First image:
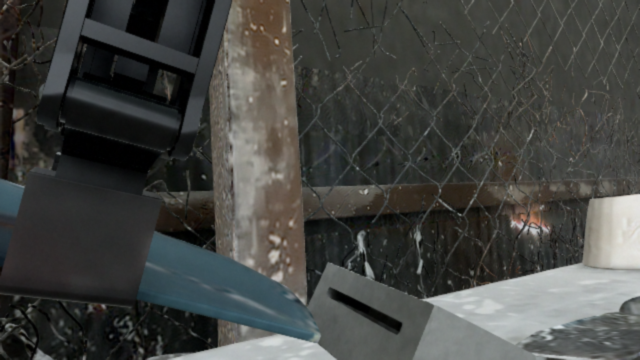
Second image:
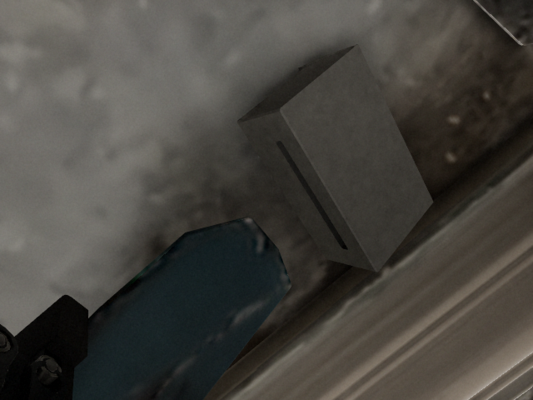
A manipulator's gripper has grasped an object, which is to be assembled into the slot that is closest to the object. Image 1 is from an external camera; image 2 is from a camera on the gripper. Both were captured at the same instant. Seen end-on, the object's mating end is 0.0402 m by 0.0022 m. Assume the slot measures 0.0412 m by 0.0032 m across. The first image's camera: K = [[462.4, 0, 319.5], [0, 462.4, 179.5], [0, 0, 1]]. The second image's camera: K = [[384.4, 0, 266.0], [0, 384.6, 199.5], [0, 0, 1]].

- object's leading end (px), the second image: [271, 239]
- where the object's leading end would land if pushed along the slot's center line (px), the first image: [353, 330]
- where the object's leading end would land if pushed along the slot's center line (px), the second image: [305, 204]
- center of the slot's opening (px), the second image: [313, 198]
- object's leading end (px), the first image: [304, 308]
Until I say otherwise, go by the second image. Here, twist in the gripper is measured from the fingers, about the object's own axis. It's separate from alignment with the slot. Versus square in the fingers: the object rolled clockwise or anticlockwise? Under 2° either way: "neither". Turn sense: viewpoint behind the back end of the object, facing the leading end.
clockwise
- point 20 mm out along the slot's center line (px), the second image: [268, 244]
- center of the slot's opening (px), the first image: [358, 307]
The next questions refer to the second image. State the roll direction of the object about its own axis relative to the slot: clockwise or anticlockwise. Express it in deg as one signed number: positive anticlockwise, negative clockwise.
-10
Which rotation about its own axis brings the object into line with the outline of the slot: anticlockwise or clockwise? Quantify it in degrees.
10° anticlockwise
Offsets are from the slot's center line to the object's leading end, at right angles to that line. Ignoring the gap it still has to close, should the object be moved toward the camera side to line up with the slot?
Yes
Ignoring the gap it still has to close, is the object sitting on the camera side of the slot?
No
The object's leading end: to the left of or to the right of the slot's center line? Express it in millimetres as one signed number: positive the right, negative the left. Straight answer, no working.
-1
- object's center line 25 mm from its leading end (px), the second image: [208, 302]
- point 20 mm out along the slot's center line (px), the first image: [298, 279]
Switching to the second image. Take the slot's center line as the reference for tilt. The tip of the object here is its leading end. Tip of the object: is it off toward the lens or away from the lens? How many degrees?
Toward the lens, 5°
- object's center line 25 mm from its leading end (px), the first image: [214, 278]
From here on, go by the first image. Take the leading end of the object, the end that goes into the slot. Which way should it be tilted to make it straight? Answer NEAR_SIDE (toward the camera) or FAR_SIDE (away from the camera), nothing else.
NEAR_SIDE
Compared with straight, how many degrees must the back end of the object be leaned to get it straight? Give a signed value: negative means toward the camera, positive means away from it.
+2°
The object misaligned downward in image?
Yes
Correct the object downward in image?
No
